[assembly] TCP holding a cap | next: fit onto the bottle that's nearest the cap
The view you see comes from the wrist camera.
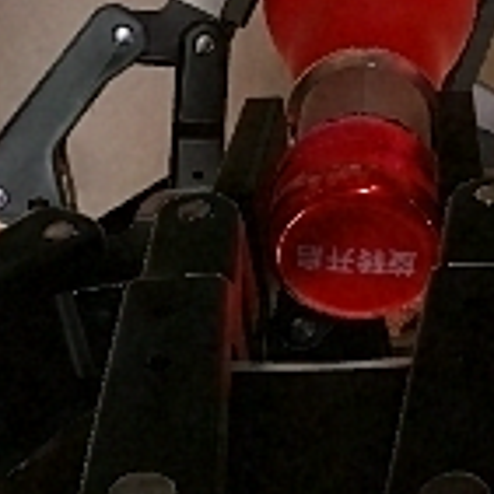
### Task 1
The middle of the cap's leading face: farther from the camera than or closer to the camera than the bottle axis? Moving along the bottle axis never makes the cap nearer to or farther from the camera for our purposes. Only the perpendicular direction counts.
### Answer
Farther

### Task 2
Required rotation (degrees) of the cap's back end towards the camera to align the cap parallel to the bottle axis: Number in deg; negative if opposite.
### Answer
0

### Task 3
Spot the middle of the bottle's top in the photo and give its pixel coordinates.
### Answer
(362, 172)

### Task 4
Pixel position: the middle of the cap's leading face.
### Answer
(359, 188)

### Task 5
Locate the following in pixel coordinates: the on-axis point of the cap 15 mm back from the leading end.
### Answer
(357, 243)

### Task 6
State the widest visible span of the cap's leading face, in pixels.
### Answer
169 px

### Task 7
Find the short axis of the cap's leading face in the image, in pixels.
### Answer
136 px

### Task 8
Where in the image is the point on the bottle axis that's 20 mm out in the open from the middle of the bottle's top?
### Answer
(360, 246)

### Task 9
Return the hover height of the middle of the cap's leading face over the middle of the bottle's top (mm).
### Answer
2.2 mm

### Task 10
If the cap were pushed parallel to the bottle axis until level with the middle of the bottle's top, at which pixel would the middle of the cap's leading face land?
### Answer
(359, 180)

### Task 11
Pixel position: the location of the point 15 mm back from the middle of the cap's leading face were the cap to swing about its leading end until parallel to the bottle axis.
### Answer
(357, 243)

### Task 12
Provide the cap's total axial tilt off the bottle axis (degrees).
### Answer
0 degrees
